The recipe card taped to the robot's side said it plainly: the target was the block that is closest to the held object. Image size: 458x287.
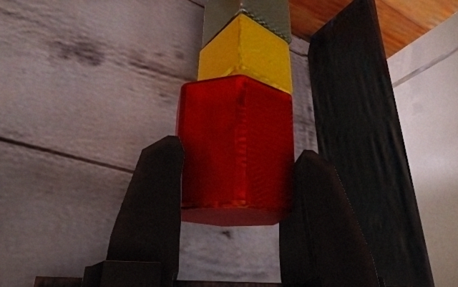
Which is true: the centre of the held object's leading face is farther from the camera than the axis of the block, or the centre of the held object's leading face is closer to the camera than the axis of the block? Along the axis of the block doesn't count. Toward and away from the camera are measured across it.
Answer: closer
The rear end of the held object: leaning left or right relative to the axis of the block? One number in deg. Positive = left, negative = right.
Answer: 0.5
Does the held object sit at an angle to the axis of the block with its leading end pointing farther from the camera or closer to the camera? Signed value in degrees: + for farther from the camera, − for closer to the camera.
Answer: -9.9
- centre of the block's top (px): (243, 98)
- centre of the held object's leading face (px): (232, 102)
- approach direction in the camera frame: [0.02, -0.87, 0.50]
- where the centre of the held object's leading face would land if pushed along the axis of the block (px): (233, 69)
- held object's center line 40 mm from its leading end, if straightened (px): (230, 210)
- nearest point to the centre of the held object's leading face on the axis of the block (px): (243, 129)
